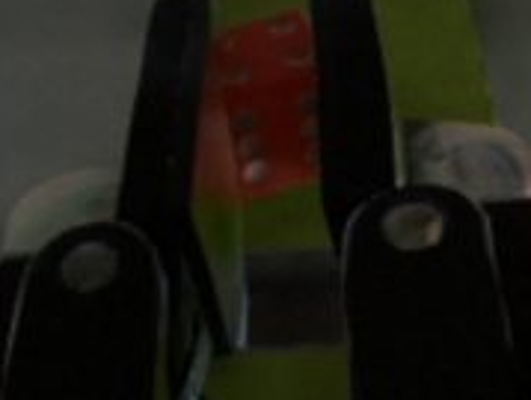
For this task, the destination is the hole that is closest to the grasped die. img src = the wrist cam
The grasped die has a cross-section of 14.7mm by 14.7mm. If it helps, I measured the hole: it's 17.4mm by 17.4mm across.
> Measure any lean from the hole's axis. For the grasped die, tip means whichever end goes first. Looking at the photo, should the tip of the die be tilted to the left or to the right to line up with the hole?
To the left.
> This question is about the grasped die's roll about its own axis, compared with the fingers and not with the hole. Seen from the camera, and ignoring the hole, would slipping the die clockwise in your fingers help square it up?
Yes
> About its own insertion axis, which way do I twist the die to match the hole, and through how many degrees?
Clockwise, through 16 degrees.
